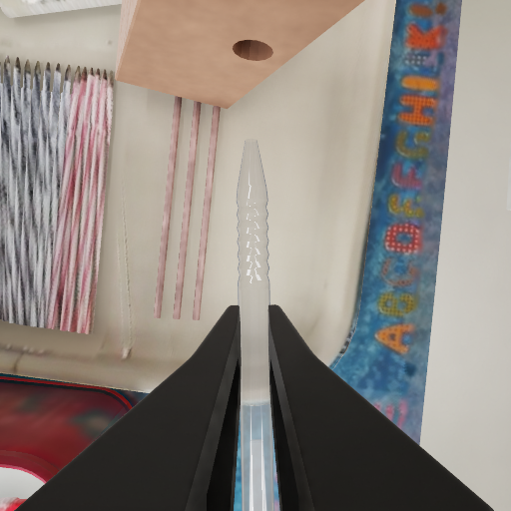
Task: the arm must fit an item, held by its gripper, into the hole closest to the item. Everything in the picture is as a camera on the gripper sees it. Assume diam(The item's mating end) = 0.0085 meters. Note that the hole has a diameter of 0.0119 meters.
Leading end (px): (251, 140)
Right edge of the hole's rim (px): (273, 53)
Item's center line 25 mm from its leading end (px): (252, 224)
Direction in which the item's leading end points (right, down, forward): [-0.02, -1.00, 0.00]
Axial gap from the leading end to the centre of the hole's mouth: 24.4 mm
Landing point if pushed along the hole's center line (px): (259, 58)
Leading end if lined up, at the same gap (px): (244, 135)
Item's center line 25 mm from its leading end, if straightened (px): (242, 224)
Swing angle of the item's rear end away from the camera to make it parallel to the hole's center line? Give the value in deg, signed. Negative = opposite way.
1
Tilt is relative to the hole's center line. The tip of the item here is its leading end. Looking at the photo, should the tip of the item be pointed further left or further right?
It should be pointed further right.
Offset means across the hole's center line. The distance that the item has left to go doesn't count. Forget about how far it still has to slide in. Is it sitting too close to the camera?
No
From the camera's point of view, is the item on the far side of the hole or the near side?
The far side
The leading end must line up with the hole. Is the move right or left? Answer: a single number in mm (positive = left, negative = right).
2.0
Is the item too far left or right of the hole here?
right
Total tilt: 7°
